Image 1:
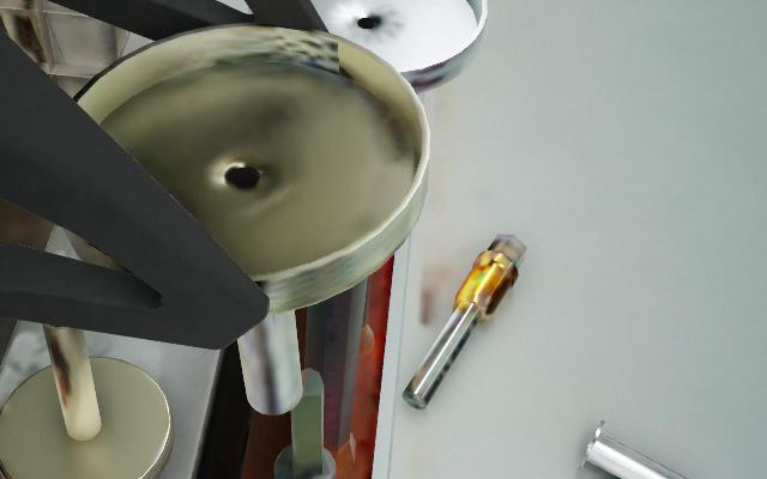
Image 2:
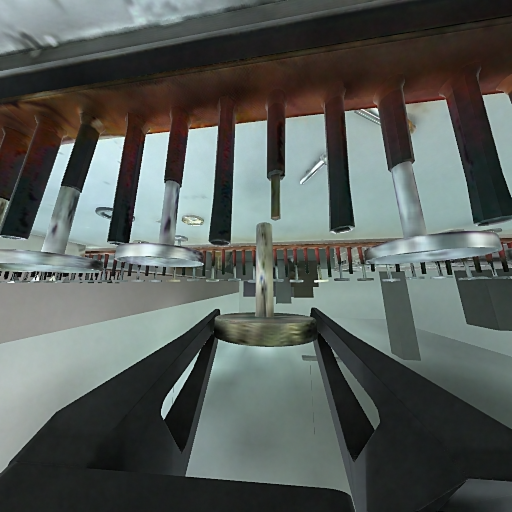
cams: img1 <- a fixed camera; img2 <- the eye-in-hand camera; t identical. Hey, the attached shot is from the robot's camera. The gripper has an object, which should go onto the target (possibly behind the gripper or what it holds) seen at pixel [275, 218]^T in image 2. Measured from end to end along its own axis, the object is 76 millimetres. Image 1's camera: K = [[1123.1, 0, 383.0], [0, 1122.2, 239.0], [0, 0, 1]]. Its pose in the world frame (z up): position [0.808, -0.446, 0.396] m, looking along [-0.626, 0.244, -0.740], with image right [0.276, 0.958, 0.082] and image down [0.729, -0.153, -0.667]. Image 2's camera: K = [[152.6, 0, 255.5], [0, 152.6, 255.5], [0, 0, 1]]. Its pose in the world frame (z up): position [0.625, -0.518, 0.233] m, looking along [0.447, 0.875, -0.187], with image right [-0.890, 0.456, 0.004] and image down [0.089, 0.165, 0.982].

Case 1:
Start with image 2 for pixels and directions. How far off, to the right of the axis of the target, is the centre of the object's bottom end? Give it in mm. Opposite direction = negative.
-9
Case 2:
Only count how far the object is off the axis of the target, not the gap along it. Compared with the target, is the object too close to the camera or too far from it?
Too close
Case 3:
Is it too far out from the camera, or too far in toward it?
Too far in toward the camera, 6 mm.
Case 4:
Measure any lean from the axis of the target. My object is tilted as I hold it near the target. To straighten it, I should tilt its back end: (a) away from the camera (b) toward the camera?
a
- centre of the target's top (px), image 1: (306, 381)
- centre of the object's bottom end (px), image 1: (274, 391)
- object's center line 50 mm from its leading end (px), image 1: (254, 240)
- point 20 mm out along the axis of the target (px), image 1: (309, 329)
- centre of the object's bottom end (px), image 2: (264, 226)
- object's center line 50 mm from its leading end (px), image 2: (264, 291)
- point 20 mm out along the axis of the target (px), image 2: (276, 242)
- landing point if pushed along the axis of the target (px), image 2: (264, 216)
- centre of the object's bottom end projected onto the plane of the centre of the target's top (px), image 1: (274, 412)
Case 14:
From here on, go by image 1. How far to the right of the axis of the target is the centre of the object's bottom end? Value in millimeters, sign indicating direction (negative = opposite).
-7
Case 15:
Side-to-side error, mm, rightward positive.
-7 mm
